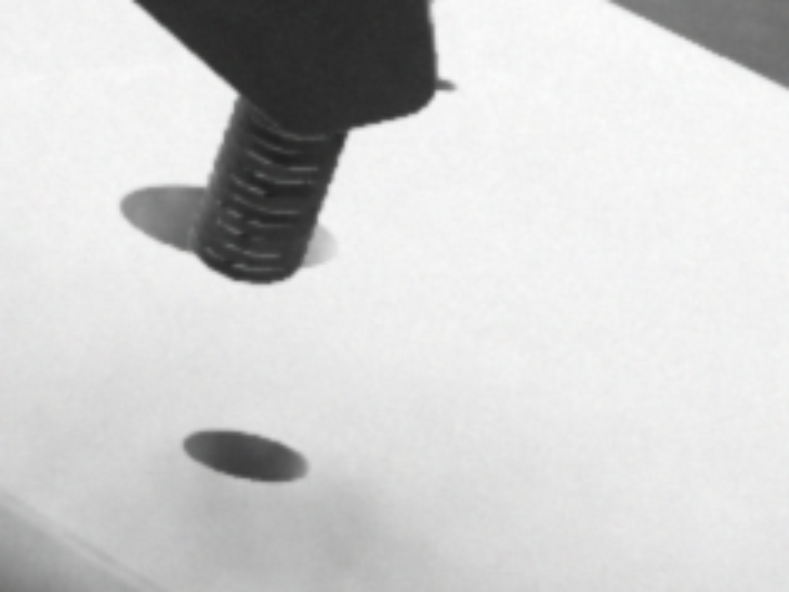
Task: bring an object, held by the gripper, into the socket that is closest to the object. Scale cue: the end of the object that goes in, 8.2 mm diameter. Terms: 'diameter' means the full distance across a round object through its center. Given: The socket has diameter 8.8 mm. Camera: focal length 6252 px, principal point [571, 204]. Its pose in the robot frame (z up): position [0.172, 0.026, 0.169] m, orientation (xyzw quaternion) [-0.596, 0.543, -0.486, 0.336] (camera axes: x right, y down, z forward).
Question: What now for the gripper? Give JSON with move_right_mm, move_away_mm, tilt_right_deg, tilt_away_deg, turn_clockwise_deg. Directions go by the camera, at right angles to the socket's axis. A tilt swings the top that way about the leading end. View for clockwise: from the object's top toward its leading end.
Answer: {"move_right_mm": 3.2, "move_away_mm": -8.4, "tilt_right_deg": -6, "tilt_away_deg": 15, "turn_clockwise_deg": 0}
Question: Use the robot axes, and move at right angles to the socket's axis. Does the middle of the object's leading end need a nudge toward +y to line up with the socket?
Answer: no
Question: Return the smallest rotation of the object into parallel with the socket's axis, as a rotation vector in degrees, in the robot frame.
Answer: [-5, 15, 0]
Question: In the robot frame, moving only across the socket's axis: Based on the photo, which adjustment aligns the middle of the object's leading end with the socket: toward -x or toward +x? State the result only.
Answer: -x
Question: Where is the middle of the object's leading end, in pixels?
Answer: [244, 252]
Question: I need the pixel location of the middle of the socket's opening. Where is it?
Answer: [246, 454]
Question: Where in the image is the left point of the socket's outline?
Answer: [184, 441]
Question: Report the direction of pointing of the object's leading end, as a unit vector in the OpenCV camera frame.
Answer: [-0.31, 0.79, 0.53]
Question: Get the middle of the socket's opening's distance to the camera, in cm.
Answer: 44.0 cm
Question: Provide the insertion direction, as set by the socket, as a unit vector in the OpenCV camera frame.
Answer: [-0.21, 0.93, 0.30]
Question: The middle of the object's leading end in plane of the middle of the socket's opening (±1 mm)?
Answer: no
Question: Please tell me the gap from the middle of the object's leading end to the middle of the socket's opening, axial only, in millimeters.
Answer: 11.8 mm
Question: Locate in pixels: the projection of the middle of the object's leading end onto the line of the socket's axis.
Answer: [280, 299]
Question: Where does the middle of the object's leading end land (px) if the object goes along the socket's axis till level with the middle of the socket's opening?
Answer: [211, 404]
